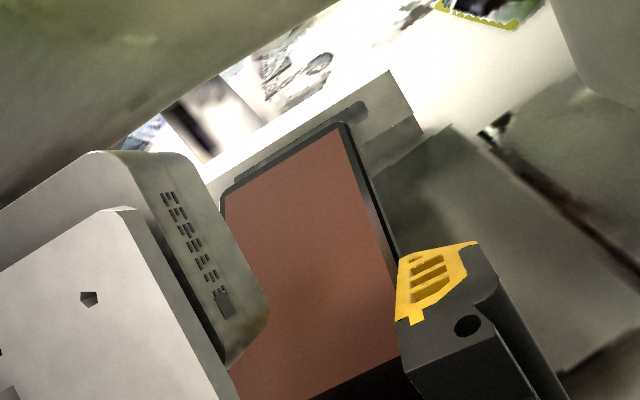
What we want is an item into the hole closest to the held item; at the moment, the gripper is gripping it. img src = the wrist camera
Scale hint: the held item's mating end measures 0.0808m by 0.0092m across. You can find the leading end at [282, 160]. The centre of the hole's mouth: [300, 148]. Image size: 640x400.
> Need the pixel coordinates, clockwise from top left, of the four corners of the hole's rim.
[231, 179], [361, 98], [371, 115], [243, 193]
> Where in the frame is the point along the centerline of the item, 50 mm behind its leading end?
[293, 221]
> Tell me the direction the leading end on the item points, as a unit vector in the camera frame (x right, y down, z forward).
[-0.16, -0.62, 0.77]
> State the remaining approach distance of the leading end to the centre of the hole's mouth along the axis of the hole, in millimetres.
1.5 mm
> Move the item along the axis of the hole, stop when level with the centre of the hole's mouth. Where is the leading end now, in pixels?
[282, 159]
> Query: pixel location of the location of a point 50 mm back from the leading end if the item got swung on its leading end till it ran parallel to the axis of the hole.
[281, 205]
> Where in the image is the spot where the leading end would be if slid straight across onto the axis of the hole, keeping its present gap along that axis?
[300, 149]
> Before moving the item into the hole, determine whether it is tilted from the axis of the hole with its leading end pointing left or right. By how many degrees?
Left, 6.4°
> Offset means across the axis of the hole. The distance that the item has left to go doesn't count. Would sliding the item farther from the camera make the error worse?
Yes
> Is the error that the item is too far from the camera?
Yes
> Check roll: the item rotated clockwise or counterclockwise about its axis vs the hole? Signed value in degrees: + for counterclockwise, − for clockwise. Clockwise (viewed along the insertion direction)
0.3
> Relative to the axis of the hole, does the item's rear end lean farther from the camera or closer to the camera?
Farther
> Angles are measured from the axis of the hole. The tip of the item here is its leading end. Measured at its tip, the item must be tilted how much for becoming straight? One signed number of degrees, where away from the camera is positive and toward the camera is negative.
+10.6°
